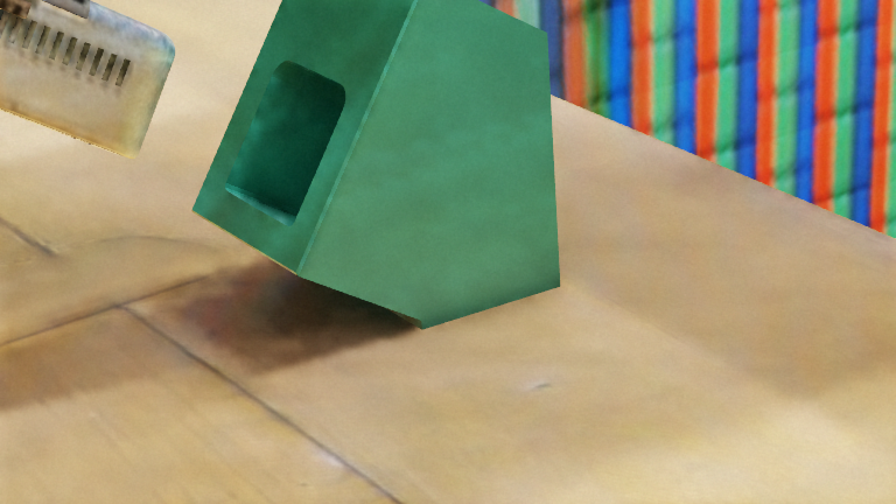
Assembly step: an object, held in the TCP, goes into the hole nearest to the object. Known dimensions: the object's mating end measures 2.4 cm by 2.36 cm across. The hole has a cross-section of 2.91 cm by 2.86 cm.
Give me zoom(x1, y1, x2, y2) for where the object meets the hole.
zoom(0, 0, 500, 500)
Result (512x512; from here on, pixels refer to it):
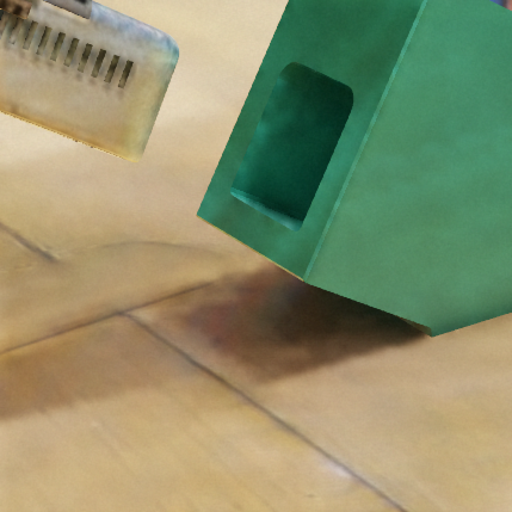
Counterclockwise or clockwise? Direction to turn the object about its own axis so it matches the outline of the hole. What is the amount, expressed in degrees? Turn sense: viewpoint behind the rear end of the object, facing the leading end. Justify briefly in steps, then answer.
Across its leading end, its midline runs from x=131, y=161 to x=175, y=43
Matched to the hole, that would run from x=128, y=160 to x=178, y=44
So it's rolled about 6° counterclockwise
=> clockwise, 6°
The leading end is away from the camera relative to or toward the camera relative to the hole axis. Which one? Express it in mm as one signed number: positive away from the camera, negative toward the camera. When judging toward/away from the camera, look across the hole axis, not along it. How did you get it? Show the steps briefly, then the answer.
Leading end at x=153, y=102, hole at x=292, y=143
Gap along the axis ≈ 31.8 mm
Pushed straight in, it lands at x=289, y=156
Its miss has a component of 2.1 px toward the camera
Scale that way ≈ 2.82 px/mm
Offset = 2.1 / 2.82 = 0.7 mm
=> -0.7
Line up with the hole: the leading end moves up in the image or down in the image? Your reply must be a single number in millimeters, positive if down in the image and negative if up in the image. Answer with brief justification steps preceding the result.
Leading end at x=153, y=102, hole at x=292, y=143
Gap along the axis ≈ 31.8 mm
Pushed straight in, it lands at x=289, y=156
Its miss has a component of 13.3 px down in the image
Scale that way ≈ 5.24 px/mm
Offset = 13.3 / 5.24 = 2.5 mm
=> -2.5
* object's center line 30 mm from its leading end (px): x=14, y=46
